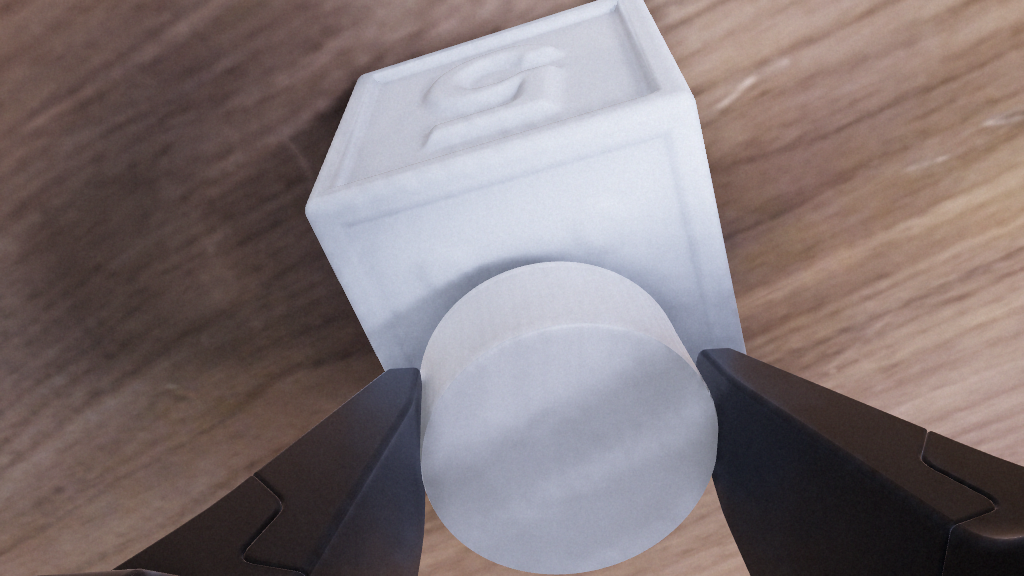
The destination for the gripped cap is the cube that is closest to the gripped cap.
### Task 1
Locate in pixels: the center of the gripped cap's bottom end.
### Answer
(551, 383)

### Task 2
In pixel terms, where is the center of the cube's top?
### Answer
(546, 313)

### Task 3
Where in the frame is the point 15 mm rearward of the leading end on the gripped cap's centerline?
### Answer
(568, 444)

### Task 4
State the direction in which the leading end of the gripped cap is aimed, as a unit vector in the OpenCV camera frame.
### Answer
[-0.09, -0.40, 0.91]

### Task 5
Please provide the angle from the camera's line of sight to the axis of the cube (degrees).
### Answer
35°

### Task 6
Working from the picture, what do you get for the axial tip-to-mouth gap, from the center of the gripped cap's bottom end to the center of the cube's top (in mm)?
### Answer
9 mm

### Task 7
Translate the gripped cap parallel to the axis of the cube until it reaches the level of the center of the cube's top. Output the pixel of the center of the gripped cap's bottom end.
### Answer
(549, 346)

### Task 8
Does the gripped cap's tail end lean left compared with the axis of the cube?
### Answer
no

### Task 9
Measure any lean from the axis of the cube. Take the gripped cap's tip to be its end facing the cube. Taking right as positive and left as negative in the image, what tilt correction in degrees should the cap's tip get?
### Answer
6°

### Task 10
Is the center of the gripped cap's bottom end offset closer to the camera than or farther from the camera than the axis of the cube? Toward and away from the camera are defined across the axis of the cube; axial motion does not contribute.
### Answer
farther

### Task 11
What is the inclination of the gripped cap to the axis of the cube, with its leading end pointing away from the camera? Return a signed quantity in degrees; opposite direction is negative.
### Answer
9

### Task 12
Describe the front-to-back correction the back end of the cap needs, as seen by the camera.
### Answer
Leaning away from the camera
